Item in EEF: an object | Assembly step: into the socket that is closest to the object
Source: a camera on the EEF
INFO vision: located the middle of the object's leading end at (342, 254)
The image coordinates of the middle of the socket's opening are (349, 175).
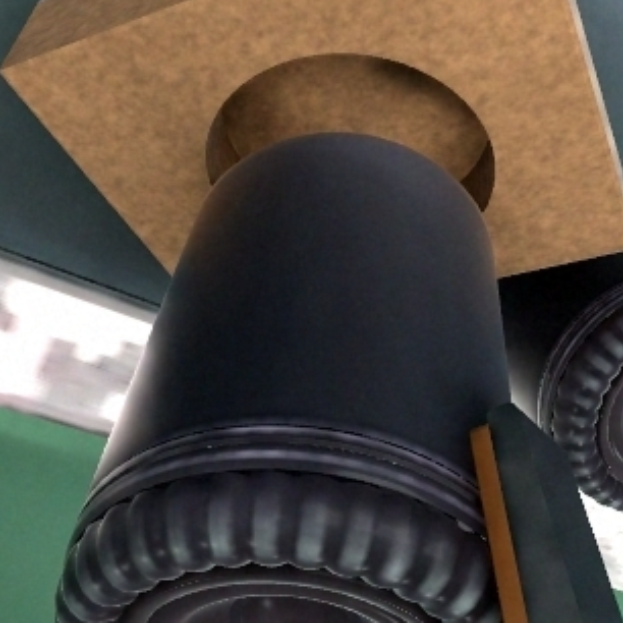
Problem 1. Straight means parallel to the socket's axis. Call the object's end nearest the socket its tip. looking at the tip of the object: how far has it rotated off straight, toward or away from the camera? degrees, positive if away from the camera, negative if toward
+11°
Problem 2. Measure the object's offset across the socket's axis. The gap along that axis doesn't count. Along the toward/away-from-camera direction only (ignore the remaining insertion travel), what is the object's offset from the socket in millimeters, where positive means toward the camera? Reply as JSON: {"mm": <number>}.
{"mm": -4.5}
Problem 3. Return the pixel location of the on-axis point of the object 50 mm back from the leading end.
(318, 445)
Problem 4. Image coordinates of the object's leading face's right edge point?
(485, 271)
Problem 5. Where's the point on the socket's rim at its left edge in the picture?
(205, 159)
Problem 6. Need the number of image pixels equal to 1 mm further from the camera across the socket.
3.5
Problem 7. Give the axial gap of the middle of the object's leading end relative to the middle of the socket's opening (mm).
18.9 mm
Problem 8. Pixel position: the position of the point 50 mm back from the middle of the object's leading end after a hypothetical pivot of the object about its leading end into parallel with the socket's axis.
(317, 478)
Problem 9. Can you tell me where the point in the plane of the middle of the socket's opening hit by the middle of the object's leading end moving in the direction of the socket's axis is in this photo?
(349, 191)
